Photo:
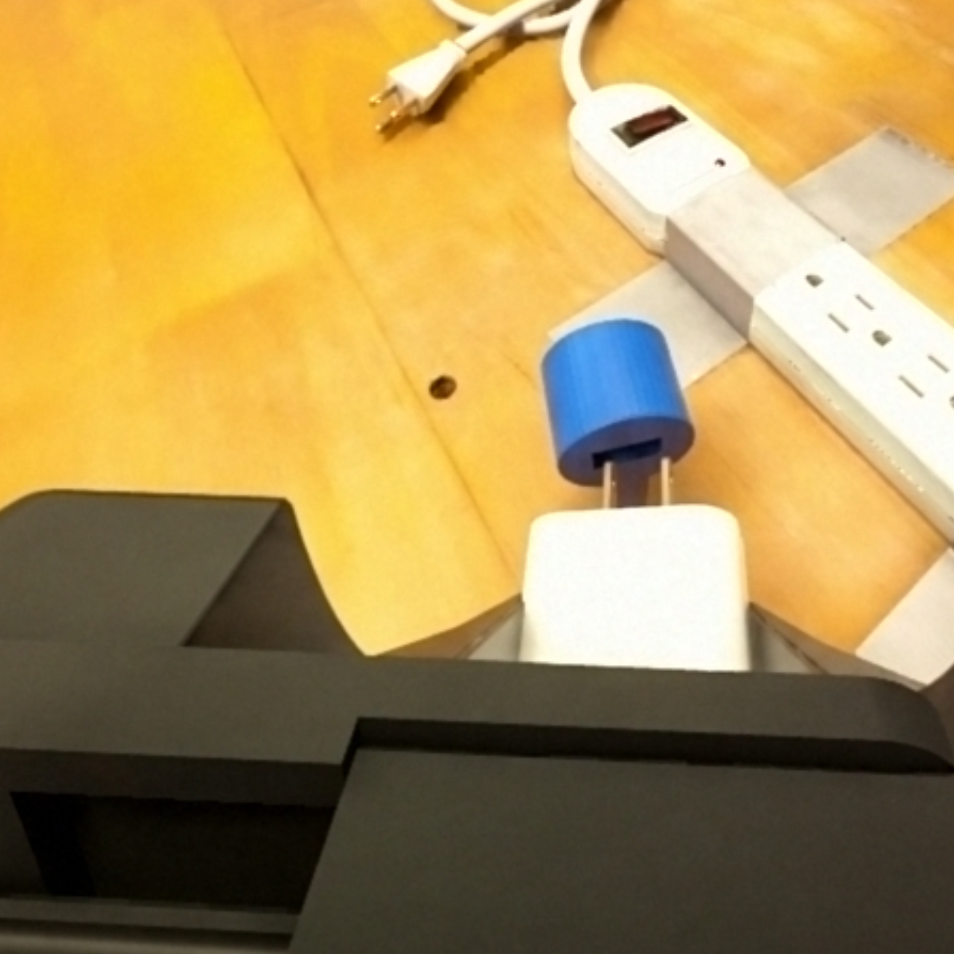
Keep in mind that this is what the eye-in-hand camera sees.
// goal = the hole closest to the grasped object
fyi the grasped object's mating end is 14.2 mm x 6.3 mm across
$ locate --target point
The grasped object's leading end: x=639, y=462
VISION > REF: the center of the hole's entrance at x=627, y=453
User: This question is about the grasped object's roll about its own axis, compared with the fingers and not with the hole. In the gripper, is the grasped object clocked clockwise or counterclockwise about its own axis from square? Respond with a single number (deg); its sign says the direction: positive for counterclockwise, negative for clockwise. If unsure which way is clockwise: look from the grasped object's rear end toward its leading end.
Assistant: +13
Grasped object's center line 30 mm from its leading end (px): x=636, y=614
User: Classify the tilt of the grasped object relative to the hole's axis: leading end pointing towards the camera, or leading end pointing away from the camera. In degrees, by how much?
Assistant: Away, 4°
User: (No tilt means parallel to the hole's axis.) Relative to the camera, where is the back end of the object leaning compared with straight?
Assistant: Toward the camera
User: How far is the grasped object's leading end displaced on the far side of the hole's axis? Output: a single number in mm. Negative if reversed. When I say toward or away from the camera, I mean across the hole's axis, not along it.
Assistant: +1
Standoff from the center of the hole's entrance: 2 mm
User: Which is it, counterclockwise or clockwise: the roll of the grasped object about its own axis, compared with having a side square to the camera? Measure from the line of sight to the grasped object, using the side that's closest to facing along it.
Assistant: Counterclockwise
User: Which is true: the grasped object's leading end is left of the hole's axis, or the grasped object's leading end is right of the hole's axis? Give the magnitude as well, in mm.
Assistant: Right, 2 mm
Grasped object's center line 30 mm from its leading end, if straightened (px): x=677, y=611
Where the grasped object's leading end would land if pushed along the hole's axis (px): x=636, y=452
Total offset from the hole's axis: 2 mm
